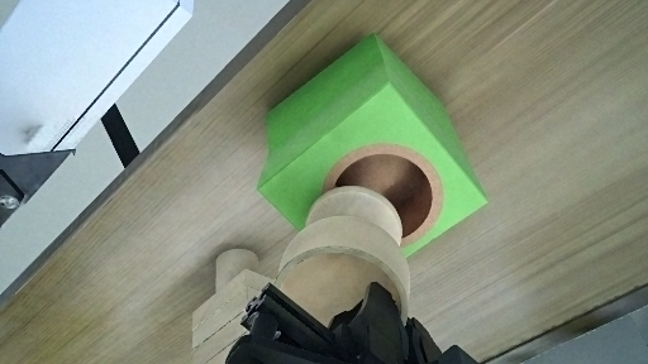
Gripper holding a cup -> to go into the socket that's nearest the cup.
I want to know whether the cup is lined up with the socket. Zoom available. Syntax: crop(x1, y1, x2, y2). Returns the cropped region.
crop(230, 60, 520, 350)
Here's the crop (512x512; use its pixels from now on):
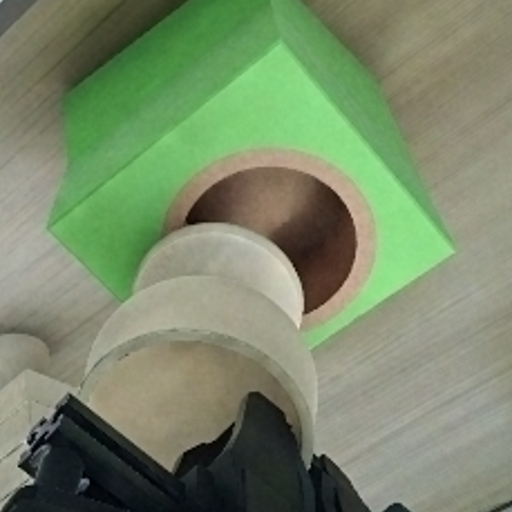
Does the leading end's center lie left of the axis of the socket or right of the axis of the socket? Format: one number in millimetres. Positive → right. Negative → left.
-13.2
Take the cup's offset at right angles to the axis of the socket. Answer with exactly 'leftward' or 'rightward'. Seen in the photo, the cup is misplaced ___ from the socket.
leftward
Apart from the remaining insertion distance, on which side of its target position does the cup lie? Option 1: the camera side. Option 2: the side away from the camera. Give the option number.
2
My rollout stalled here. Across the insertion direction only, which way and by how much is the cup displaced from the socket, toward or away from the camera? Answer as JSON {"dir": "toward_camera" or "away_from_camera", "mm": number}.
{"dir": "away_from_camera", "mm": 11.5}
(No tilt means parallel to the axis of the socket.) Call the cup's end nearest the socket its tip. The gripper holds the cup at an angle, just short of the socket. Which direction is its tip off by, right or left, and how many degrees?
Right, 4.8 degrees
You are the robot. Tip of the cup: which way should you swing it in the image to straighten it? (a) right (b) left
b
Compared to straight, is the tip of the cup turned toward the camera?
No
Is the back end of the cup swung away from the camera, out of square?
No
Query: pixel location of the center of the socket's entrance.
[267, 247]
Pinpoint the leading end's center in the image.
[217, 300]
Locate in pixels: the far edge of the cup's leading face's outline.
[221, 373]
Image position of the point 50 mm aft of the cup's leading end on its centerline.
[196, 416]
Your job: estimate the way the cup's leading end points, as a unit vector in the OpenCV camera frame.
[0.13, -0.38, 0.92]
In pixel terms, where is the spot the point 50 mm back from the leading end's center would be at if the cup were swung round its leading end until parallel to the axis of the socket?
[218, 428]
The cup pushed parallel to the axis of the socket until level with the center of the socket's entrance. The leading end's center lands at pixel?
[216, 291]
